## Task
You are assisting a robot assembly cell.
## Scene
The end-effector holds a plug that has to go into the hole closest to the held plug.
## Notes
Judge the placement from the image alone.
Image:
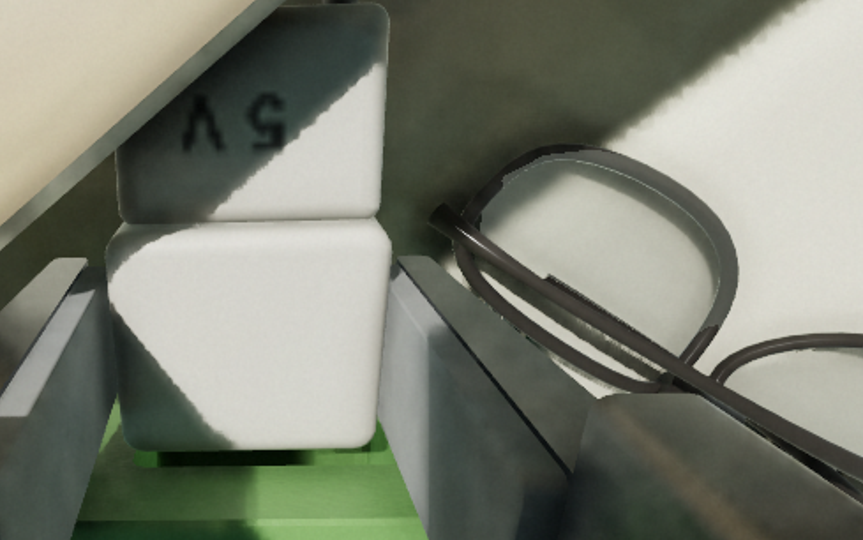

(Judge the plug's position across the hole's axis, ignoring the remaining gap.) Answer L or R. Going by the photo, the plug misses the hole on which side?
L

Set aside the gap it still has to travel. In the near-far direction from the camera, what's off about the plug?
It's too near the camera.

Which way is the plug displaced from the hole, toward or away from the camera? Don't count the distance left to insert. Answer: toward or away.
toward

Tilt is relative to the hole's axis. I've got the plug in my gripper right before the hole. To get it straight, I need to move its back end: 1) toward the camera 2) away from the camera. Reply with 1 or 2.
2
